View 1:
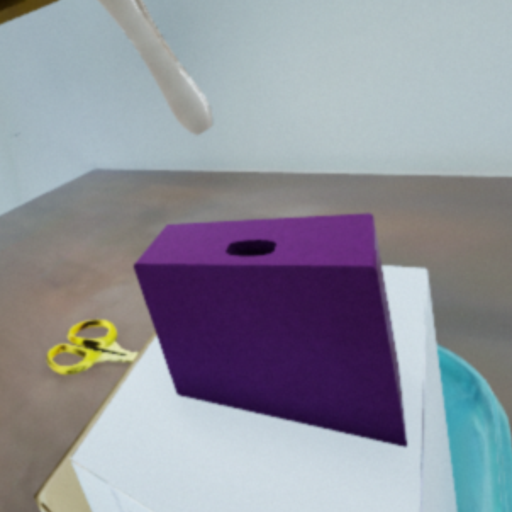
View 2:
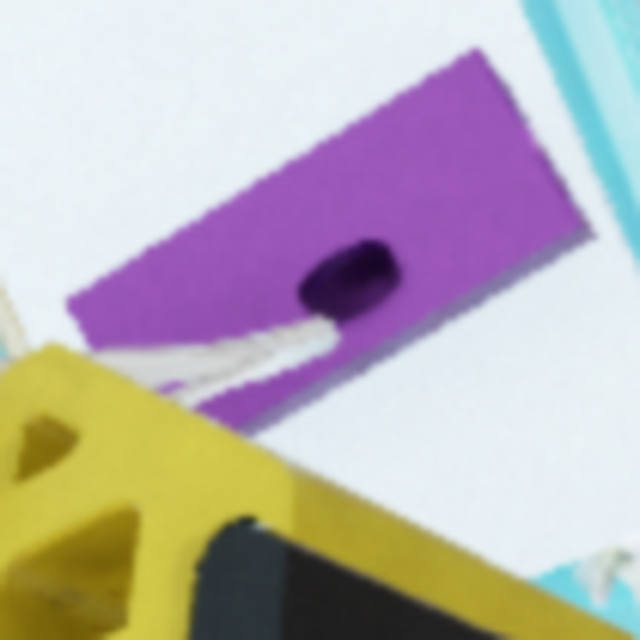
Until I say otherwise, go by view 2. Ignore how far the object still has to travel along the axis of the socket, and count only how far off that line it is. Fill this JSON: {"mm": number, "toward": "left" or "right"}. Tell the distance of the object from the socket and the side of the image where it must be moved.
{"mm": 1, "toward": "left"}
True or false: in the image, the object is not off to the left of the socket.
True
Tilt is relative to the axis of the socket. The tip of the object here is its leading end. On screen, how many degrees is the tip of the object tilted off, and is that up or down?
7°, up
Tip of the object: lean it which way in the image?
Left
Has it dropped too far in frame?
Yes
